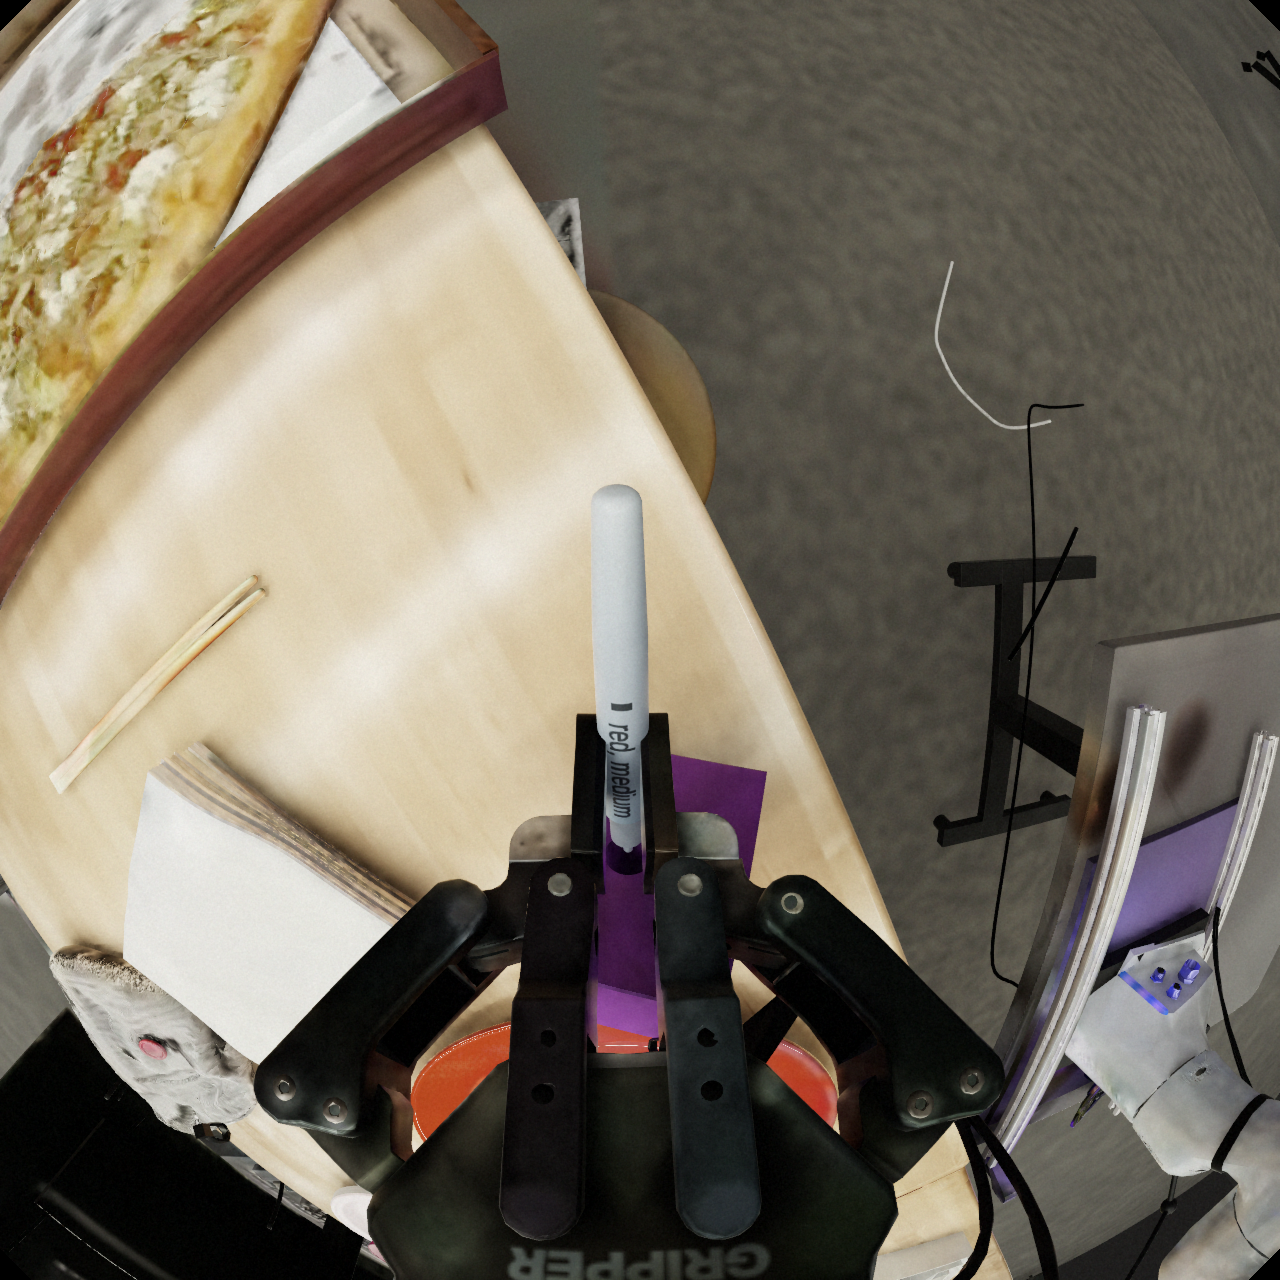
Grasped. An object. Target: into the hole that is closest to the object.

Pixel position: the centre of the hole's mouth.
(628,854)
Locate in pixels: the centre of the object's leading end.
(628,850)
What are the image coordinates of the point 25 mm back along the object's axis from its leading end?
(626,800)
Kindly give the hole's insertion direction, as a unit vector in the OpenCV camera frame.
[-0.01, 0.79, 0.62]
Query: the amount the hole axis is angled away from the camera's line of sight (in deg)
31.7
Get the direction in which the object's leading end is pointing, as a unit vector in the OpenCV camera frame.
[0.00, 0.77, 0.63]
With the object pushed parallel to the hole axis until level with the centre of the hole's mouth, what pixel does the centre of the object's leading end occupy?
(628,854)
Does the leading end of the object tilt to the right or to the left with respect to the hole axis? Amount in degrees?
0.7° right
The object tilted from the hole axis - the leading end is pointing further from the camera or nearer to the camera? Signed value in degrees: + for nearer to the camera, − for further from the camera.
-1.1
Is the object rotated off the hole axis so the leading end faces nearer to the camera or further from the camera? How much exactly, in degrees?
1.1° further
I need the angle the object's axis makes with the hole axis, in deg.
1.3
